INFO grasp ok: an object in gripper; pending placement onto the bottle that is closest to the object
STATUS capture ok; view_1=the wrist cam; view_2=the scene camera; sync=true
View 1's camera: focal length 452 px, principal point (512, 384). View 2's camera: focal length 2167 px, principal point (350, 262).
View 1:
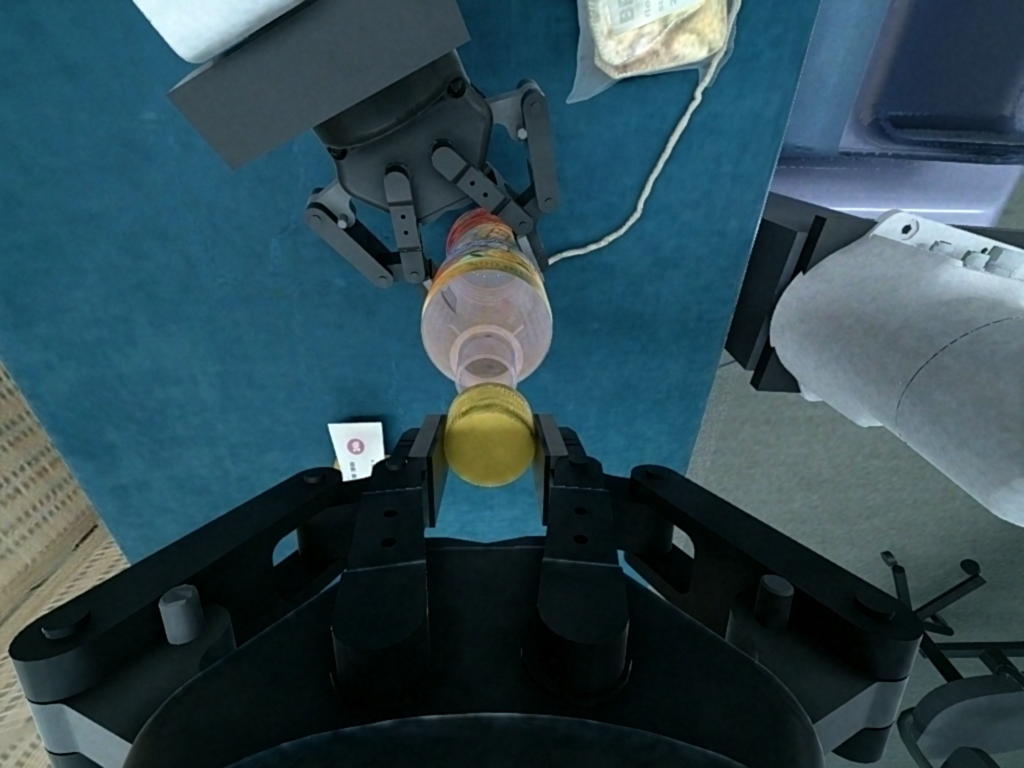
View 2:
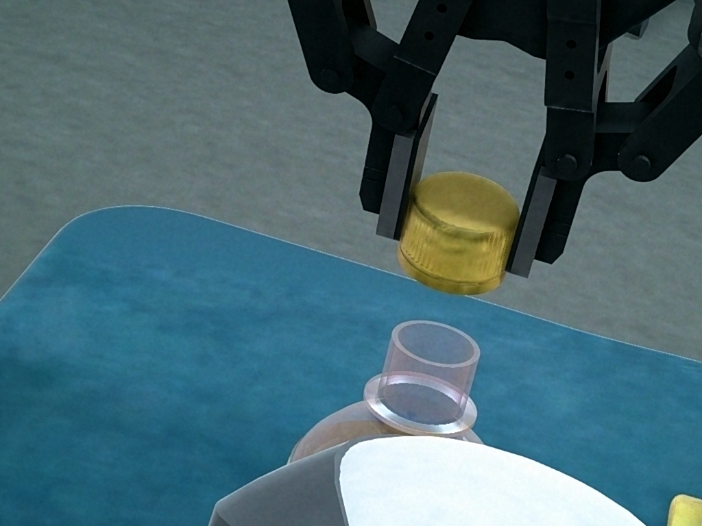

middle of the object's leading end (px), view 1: (490, 421)
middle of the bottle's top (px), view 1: (486, 381)
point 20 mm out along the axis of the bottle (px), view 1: (484, 409)
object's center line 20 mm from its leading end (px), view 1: (489, 449)
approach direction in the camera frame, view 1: [-0.03, -0.51, 0.86]
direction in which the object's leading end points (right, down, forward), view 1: [-0.04, -0.37, 0.93]
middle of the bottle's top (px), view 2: (436, 343)
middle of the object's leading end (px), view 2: (451, 260)
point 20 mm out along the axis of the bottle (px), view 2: (453, 281)
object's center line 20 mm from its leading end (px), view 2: (466, 201)
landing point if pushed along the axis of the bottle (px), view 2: (430, 338)
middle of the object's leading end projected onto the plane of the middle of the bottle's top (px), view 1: (490, 385)
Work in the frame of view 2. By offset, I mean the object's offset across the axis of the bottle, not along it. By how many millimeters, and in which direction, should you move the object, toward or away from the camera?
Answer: 2.0 mm toward the camera
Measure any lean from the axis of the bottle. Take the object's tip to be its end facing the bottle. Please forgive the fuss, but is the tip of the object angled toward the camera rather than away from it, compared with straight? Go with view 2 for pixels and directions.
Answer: No
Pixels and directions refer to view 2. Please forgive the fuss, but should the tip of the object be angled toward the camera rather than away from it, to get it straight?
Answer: Yes
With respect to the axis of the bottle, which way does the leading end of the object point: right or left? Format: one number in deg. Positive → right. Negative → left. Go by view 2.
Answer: 1.2
